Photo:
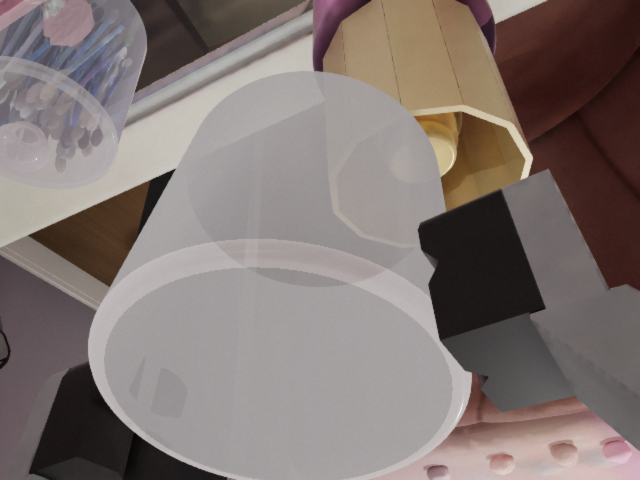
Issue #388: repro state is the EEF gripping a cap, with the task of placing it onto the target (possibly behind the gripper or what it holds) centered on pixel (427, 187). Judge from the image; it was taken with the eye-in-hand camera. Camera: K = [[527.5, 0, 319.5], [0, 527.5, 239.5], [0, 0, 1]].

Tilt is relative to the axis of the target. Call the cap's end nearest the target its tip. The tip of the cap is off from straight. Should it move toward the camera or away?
toward
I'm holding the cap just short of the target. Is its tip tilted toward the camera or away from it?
Away from the camera.
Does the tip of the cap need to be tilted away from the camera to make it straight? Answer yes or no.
no
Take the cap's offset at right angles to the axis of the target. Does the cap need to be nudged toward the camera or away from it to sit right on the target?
Away from it
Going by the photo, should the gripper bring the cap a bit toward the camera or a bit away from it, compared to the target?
A bit away from the camera, 11 mm.
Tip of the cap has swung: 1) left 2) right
2
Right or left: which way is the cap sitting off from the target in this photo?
left
